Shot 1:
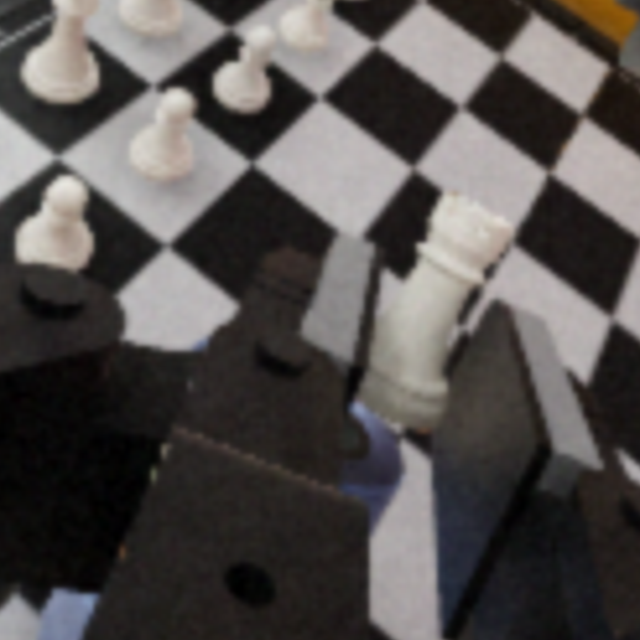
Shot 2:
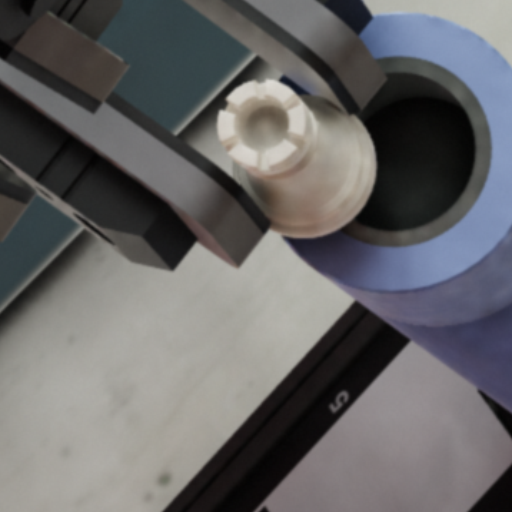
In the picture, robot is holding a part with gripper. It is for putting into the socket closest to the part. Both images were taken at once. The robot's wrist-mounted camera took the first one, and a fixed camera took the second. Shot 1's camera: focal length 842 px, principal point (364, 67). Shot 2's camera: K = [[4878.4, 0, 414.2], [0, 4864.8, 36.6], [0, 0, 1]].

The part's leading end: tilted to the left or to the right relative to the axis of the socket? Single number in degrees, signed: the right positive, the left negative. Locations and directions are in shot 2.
-1
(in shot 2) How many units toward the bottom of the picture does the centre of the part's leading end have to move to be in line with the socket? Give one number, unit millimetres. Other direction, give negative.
-3.3
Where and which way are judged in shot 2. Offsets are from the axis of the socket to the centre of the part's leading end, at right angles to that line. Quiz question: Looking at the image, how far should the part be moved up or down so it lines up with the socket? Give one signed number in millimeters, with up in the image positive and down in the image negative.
+3.3 mm
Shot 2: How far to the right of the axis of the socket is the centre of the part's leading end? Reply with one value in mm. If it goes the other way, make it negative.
-9.3
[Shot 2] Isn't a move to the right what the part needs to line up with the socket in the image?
Yes
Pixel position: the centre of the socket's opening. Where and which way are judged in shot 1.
(299, 404)
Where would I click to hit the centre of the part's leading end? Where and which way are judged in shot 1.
(380, 394)
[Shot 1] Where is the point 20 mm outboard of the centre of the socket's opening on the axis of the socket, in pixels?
(368, 283)
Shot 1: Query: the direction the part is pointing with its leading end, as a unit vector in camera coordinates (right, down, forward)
[-0.47, 0.88, 0.00]
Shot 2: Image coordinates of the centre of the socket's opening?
(395, 151)
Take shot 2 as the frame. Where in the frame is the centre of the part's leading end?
(306, 168)
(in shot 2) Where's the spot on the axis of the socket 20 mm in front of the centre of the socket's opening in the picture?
(366, 123)
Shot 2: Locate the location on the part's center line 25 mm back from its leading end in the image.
(267, 129)
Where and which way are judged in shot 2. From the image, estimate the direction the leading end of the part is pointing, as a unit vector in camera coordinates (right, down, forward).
[0.16, 0.21, 0.96]
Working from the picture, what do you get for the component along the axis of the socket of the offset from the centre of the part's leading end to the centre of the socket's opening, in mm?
8.8 mm
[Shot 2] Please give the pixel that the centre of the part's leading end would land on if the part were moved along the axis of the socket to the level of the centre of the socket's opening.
(320, 180)
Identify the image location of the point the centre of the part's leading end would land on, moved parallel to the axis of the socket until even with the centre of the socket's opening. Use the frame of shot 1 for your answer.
(349, 450)
